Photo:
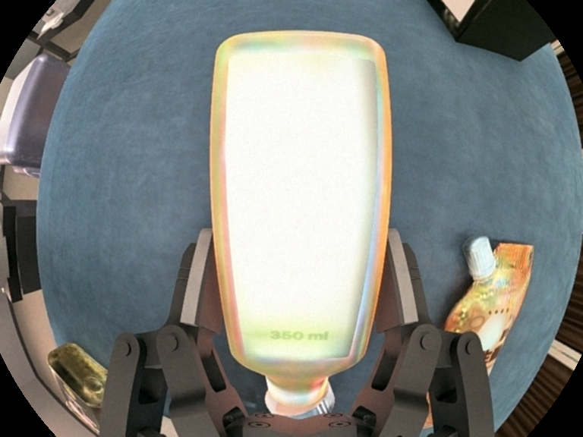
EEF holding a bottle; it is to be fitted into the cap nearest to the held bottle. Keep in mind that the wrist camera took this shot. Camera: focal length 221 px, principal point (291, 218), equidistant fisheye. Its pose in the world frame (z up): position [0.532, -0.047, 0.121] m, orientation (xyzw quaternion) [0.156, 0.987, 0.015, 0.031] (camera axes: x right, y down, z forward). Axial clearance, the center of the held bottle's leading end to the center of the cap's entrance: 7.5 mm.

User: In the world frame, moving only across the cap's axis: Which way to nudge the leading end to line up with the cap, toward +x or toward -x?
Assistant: +x
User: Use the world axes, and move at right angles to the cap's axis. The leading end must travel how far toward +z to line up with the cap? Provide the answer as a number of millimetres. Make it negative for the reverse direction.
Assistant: -1.6
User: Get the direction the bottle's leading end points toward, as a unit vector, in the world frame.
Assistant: [0.32, 0.93, -0.16]
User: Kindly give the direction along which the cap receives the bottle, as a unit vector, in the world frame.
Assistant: [0.00, 1.00, 0.00]
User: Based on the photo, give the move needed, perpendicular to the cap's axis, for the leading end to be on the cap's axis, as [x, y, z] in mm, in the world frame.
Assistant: [2.7, 0.0, -1.6]
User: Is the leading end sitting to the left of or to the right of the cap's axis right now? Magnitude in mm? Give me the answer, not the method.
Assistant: 2.0 mm right
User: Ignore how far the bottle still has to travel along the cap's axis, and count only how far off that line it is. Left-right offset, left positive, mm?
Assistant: -2.0 mm
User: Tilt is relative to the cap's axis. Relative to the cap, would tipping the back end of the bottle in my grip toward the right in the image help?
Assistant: No
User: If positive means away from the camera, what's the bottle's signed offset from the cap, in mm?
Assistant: -2.4 mm
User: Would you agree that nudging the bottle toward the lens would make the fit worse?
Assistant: Yes
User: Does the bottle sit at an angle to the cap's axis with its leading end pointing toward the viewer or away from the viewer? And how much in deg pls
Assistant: 15° away
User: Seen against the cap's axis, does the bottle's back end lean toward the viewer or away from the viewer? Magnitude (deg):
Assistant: 15° toward
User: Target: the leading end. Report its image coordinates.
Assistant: (296, 384)
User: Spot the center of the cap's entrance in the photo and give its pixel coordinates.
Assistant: (296, 391)
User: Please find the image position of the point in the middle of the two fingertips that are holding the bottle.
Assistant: (299, 244)
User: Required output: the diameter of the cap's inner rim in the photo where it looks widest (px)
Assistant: 62
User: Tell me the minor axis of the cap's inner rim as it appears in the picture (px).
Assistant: 39
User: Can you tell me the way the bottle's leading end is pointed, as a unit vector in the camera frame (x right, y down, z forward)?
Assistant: [0.00, 0.98, 0.20]
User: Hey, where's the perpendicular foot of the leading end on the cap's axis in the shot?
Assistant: (292, 383)
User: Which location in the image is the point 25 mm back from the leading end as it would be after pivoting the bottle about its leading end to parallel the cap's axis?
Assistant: (282, 354)
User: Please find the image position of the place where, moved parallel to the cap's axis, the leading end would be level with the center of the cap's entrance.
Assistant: (300, 392)
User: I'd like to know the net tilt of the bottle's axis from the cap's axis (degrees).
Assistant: 21
